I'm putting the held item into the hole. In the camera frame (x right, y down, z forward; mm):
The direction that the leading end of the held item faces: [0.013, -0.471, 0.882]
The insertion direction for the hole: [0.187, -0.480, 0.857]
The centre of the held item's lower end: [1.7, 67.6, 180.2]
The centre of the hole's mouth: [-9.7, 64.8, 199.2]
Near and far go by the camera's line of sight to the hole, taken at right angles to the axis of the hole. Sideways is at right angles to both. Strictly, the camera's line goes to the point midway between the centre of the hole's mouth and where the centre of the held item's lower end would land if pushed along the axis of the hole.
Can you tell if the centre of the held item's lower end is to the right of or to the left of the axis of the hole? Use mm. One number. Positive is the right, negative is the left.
12.9

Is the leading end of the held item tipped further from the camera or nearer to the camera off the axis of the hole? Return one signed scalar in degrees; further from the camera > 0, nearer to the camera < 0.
3.0

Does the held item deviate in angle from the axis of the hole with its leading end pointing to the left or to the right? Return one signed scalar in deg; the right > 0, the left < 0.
-9.6

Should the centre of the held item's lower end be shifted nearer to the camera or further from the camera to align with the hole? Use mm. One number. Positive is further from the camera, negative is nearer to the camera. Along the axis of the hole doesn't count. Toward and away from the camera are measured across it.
9.4
